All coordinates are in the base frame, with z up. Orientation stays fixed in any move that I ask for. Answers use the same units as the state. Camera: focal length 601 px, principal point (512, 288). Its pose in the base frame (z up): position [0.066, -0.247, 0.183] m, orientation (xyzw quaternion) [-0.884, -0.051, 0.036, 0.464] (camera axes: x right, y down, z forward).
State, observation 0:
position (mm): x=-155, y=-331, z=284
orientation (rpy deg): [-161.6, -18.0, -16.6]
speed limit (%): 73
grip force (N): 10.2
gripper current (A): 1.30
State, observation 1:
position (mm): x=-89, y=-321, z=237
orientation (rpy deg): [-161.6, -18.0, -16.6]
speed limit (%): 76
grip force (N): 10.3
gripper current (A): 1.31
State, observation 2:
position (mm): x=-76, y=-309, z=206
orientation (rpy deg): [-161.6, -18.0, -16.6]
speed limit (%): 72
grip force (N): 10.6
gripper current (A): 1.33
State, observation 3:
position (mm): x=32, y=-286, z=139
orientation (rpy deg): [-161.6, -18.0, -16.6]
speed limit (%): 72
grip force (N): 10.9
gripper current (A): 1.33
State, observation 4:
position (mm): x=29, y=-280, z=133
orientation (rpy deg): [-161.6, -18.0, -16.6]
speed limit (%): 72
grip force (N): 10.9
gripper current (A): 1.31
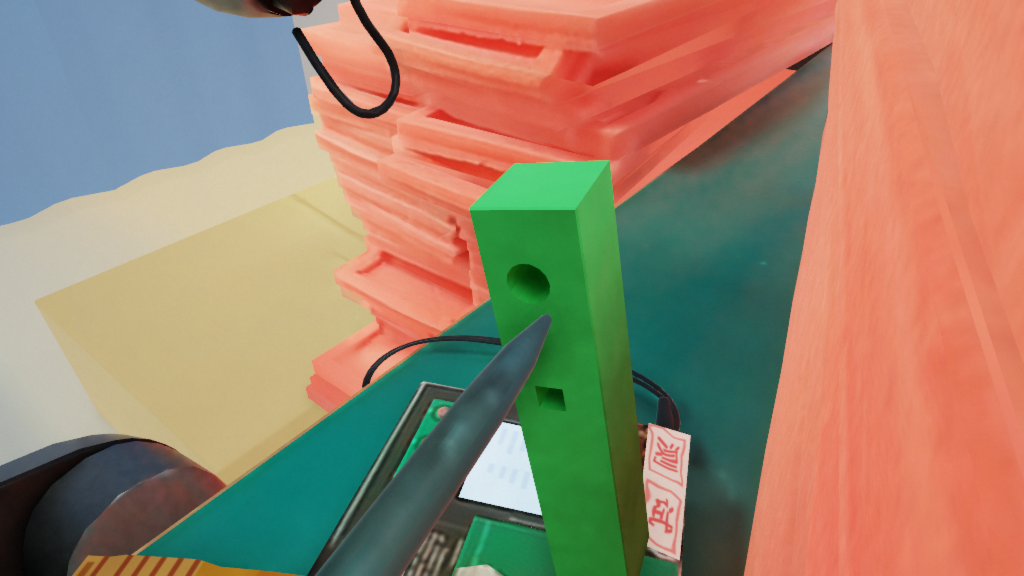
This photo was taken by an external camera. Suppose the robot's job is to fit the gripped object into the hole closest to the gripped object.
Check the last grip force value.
10.9 N
